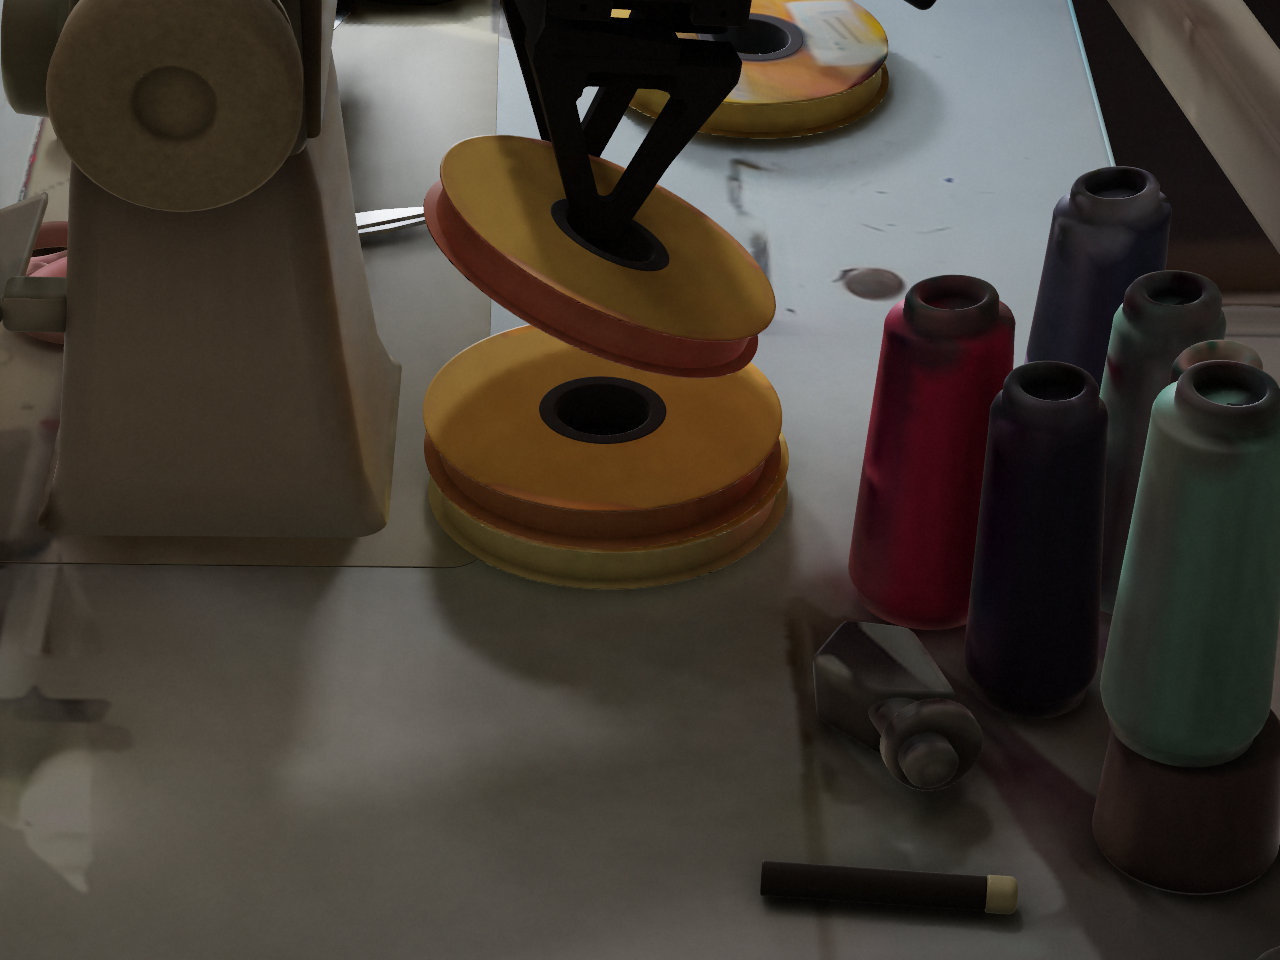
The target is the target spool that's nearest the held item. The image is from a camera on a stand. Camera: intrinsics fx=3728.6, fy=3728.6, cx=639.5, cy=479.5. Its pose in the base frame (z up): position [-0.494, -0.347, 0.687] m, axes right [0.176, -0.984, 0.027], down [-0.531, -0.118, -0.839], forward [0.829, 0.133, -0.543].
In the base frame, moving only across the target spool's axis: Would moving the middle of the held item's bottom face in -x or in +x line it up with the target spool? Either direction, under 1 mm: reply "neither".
-x
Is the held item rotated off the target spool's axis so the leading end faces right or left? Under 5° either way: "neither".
Left
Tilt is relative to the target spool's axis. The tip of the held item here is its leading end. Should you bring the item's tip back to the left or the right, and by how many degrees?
The right, 23°
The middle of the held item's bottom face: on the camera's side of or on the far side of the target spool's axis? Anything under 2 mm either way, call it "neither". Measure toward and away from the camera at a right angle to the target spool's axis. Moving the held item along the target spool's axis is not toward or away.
Far side
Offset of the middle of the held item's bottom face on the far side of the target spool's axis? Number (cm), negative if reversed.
0.49
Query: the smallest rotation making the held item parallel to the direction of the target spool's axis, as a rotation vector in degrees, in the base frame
[-22, -9, 0]
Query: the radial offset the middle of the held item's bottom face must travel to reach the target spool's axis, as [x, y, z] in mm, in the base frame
[-4.0, -5.5, 0.0]
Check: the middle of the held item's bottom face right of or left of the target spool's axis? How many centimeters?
Left, 0.47 cm
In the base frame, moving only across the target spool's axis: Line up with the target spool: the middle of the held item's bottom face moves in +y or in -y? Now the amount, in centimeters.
-y, 0.55 cm
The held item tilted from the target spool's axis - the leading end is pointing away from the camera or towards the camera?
Towards
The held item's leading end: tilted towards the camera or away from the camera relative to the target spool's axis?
Towards
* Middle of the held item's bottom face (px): (591, 273)
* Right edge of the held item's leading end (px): (759, 343)
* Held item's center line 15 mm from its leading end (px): (610, 235)
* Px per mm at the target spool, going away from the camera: 1.6
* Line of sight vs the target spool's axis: 58°
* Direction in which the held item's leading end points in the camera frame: [-0.42, 0.80, 0.42]
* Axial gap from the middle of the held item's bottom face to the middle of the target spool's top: 4.92 cm
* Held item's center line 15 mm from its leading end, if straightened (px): (592, 233)
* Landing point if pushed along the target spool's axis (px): (588, 401)
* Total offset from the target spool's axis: 0.68 cm
